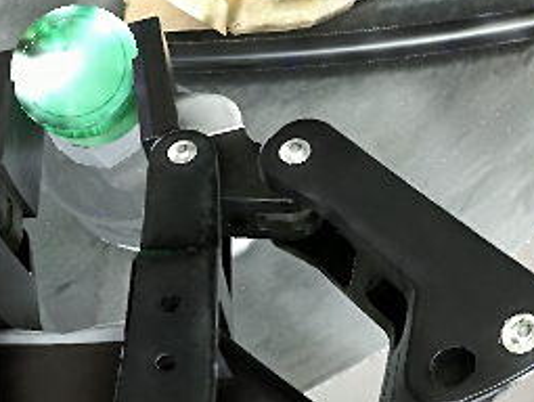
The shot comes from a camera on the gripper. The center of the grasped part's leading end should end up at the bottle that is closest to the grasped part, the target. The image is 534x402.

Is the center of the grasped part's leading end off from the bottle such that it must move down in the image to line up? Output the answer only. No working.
yes

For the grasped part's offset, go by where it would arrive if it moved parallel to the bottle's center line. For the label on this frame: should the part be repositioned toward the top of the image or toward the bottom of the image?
Bottom

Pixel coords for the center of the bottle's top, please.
(85, 109)

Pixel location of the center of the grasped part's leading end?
(92, 87)

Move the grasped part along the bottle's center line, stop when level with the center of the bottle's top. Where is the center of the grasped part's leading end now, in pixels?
(101, 98)

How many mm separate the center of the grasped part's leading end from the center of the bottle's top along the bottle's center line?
7.9 mm

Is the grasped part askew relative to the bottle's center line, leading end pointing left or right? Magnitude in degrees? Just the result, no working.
left, 3.9°

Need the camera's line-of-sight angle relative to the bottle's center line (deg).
27.2°

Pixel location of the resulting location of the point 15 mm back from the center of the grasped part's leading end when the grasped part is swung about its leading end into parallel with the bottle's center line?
(72, 64)

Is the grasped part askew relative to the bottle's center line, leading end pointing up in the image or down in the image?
up
